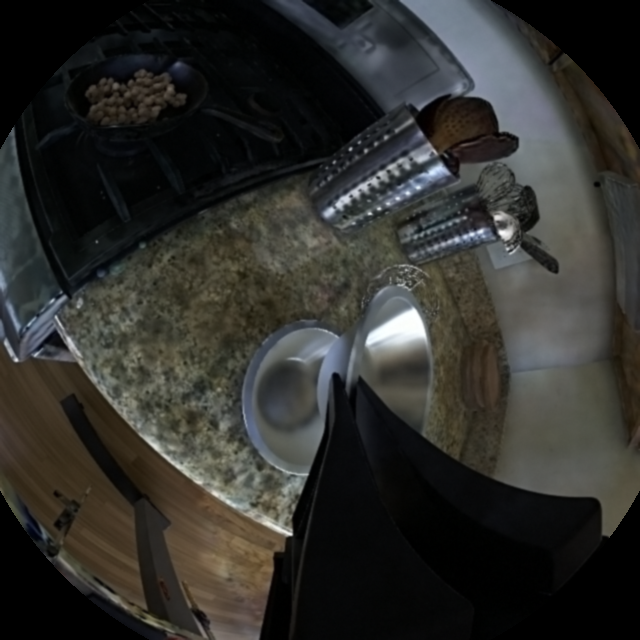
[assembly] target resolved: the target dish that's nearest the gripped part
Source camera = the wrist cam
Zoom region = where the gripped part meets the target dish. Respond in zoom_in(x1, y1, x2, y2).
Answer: zoom_in(120, 260, 450, 590)
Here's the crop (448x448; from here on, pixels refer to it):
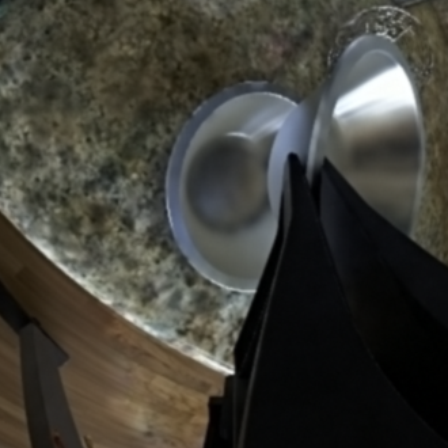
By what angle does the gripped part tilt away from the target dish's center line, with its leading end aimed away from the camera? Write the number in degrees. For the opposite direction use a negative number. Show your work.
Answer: Leading end at [309, 170]
30 mm back along its center line: [356, 174]
If it were straight, that would be at [350, 170]
The difference has a component of 6.5 px farther from the camera
At about 1.16 px/mm, that's 6.5 / 1.16 = 5.6 mm
Its rear end leans asin(5.6 / 30) = 11° that way, so its leading end points closer to the camera
Answer: -11
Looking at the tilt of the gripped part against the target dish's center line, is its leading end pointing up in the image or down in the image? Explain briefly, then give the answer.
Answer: Leading end at [309, 170]
30 mm back along its center line: [356, 174]
If it were straight, that would be at [350, 170]
The difference has a component of 3.7 px down in the image
At about 1.91 px/mm, that's 3.7 / 1.91 = 1.9 mm
Its rear end leans asin(1.9 / 30) = 4° that way, so its leading end points up in the image
Answer: Up
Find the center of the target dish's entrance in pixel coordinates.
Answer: [269, 188]
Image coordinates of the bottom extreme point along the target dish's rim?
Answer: [263, 281]
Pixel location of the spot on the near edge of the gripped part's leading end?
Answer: [266, 166]
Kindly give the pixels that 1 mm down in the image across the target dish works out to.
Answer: 1.5
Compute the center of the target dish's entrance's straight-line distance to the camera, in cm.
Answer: 22.3 cm
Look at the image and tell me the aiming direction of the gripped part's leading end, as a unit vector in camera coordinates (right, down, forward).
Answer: [-0.76, 0.07, 0.65]
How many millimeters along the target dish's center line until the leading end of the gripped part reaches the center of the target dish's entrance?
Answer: 35.0 mm
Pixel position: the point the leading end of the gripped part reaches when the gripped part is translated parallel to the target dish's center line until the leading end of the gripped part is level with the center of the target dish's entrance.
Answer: [270, 169]
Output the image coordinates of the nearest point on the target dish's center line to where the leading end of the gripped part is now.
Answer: [308, 191]
